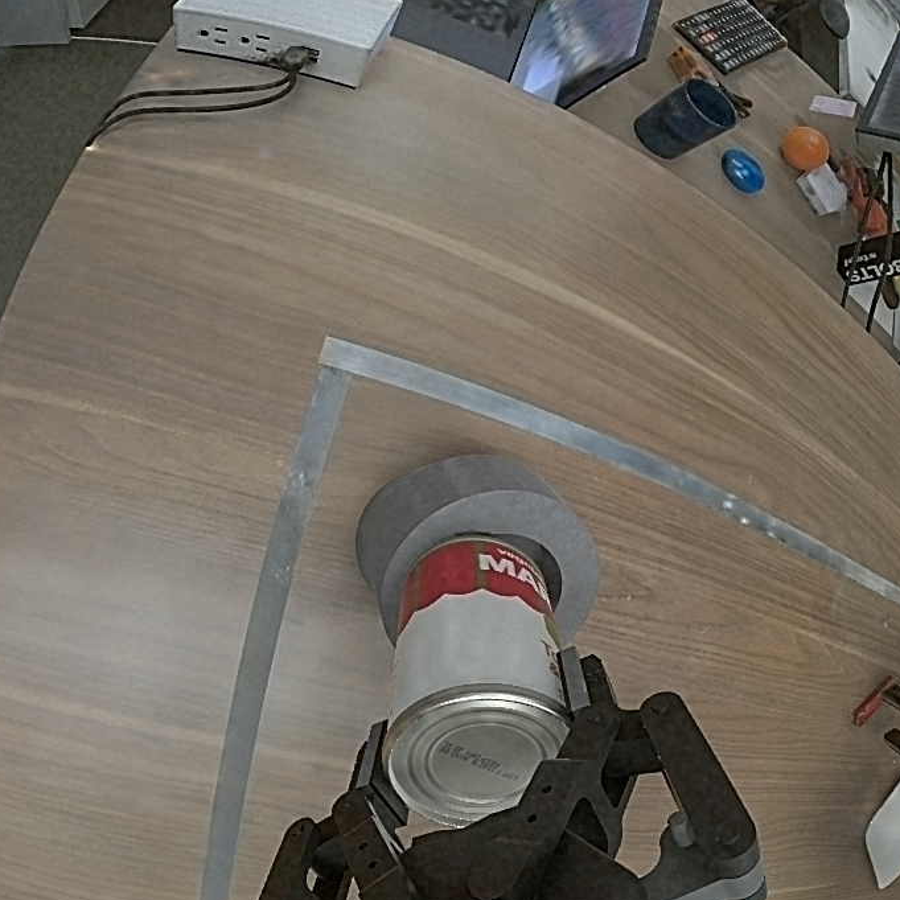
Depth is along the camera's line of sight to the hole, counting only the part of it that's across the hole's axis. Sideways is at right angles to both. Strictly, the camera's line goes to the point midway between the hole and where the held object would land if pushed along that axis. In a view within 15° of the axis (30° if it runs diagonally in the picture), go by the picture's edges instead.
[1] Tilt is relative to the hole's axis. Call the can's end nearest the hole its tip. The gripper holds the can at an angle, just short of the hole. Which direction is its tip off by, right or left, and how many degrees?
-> Right, 11 degrees
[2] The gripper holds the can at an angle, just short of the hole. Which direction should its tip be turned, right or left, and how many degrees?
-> Left, 11 degrees
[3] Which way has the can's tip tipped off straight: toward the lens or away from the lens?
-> Away from the lens, by 6°.
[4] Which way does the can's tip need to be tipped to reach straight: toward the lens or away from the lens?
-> Toward the lens, by 6°.
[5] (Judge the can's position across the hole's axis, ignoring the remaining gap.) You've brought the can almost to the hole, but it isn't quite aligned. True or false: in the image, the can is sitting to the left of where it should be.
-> True
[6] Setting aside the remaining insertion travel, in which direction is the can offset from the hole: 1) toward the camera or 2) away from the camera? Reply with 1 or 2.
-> 1
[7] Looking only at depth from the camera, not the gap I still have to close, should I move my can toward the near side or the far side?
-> Toward the far side.
